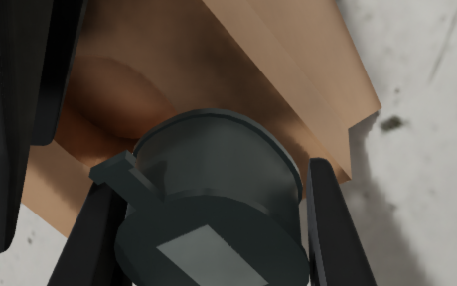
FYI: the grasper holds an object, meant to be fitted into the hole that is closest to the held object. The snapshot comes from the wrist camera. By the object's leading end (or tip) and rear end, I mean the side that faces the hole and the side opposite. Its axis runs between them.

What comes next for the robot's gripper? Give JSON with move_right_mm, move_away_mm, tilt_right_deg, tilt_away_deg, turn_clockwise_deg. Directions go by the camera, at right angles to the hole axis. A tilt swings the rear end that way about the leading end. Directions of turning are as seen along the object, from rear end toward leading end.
{"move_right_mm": -23.9, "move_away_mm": 9.4, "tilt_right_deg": -3, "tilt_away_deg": 1, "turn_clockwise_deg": 0}

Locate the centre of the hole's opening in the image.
(108, 119)

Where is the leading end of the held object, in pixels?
(218, 175)

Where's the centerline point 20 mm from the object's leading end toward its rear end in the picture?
(214, 264)

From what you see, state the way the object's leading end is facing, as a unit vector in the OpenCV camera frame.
[-0.02, -0.60, 0.80]

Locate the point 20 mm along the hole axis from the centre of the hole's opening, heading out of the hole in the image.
(83, 189)

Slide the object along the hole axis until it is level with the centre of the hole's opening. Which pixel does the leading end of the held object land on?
(227, 113)
